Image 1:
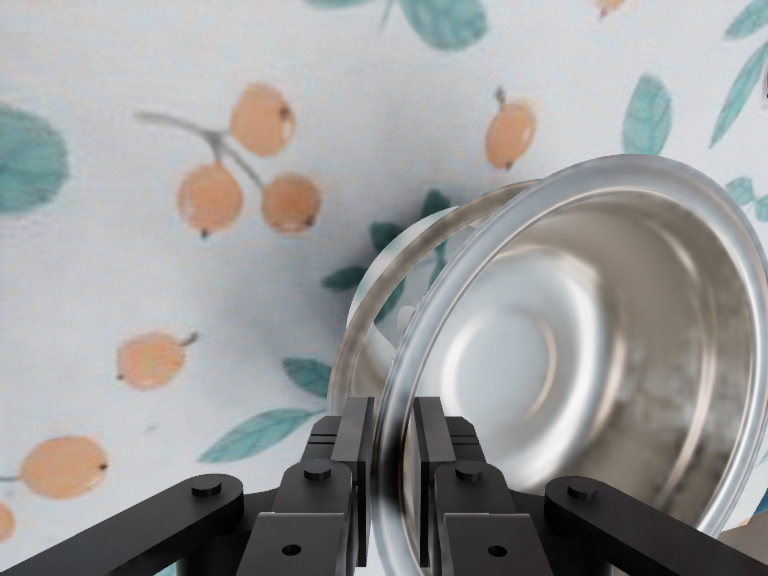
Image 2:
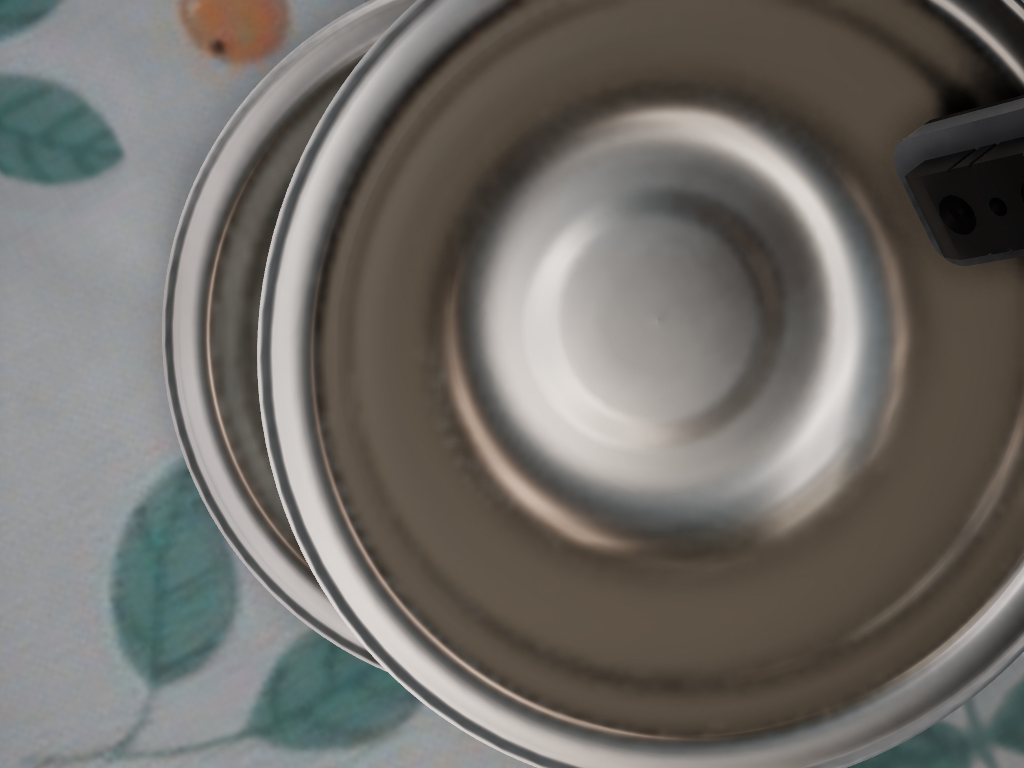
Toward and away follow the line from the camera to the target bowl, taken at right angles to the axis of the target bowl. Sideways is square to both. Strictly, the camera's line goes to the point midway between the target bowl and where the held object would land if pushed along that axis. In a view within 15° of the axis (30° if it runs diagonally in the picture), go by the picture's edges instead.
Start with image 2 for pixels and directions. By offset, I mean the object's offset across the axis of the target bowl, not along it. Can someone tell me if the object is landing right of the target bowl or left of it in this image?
It's landing right of it.

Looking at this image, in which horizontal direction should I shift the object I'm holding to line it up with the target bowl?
To the left.

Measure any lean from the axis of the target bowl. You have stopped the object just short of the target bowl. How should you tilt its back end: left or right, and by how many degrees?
Left, 9°

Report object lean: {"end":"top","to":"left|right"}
{"end":"top","to":"right"}

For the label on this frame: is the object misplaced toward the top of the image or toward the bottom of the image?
Bottom

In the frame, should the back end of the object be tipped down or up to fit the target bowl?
up

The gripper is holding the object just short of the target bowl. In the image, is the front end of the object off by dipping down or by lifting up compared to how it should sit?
up

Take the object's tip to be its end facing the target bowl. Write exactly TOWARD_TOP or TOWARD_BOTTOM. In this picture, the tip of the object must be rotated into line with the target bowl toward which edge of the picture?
TOWARD_BOTTOM
